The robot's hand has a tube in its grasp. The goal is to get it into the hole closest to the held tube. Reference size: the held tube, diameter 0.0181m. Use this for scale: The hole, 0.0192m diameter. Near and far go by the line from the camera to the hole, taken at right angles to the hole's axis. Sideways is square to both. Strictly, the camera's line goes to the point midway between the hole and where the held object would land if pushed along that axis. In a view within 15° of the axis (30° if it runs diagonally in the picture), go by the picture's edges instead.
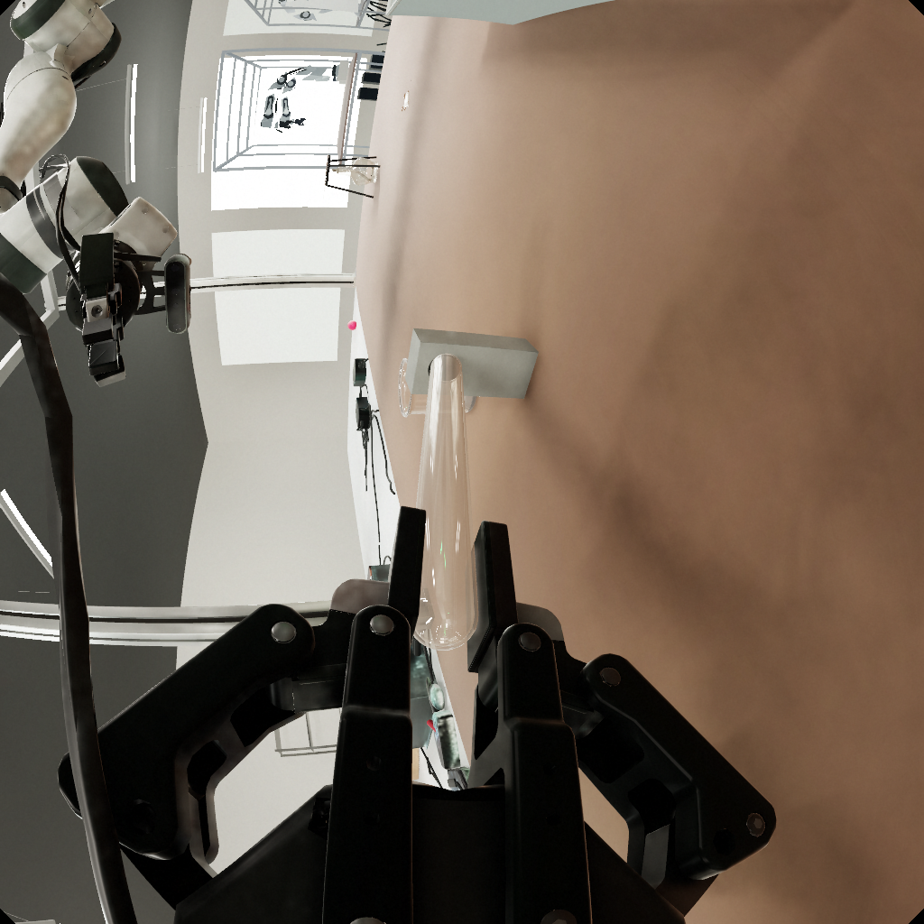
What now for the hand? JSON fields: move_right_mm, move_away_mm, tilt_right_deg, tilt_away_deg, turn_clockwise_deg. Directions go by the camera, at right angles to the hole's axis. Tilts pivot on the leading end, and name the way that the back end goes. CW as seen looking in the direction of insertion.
{"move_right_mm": -1.4, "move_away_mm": 1.5, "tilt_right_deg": 10, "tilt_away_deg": 13, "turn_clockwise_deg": 0}
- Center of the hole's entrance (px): [444, 369]
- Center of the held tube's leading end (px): [446, 368]
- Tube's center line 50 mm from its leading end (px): [445, 405]
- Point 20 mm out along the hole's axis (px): [453, 385]
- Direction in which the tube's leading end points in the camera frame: [-0.02, -0.54, 0.84]
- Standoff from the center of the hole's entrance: 2.7 mm
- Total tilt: 17°
